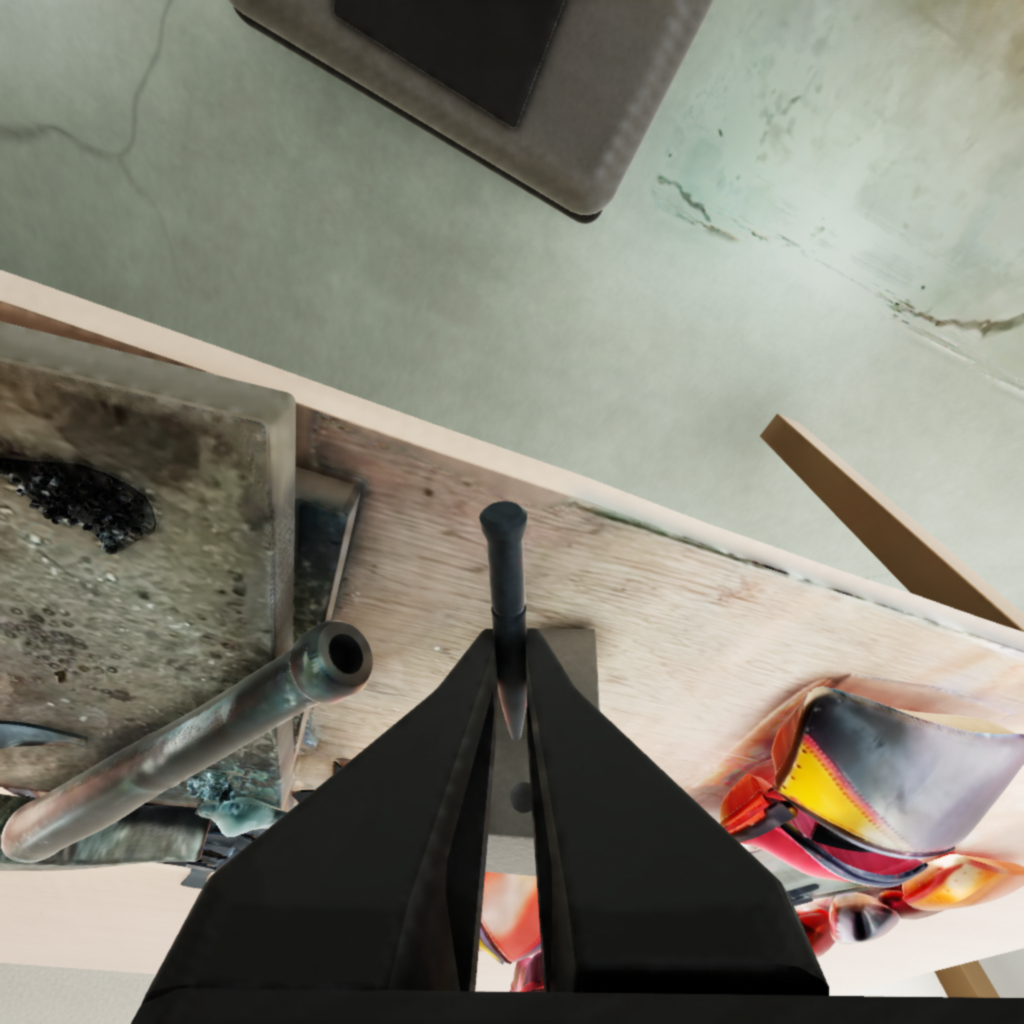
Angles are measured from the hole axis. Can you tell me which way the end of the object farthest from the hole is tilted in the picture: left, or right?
Right

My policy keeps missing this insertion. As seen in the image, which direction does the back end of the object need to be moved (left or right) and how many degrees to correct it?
Left, 4 degrees

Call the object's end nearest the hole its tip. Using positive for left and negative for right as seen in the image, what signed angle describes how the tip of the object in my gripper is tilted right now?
4°

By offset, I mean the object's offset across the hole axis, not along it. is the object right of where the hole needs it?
yes

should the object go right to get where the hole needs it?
no

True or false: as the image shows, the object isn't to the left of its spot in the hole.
True

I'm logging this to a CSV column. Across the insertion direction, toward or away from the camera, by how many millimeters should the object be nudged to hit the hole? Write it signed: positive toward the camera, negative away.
3.8

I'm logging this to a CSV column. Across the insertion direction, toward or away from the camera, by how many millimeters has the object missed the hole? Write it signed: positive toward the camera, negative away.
-3.8
